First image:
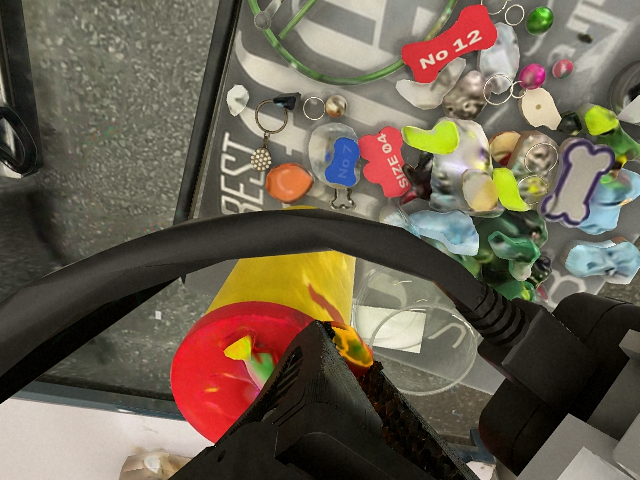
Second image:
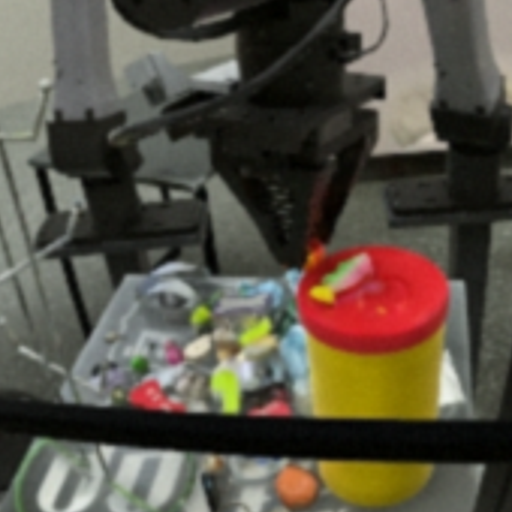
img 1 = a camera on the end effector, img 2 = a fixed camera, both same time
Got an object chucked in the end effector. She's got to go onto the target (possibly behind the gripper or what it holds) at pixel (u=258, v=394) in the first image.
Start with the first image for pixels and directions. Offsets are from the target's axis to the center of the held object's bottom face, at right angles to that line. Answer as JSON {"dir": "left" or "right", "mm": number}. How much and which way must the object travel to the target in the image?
{"dir": "left", "mm": 30.2}
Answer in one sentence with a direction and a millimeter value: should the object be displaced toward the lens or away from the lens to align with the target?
It should be displaced 38.9 mm away from the lens.
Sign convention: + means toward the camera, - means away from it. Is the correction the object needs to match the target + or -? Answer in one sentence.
The correction is -.
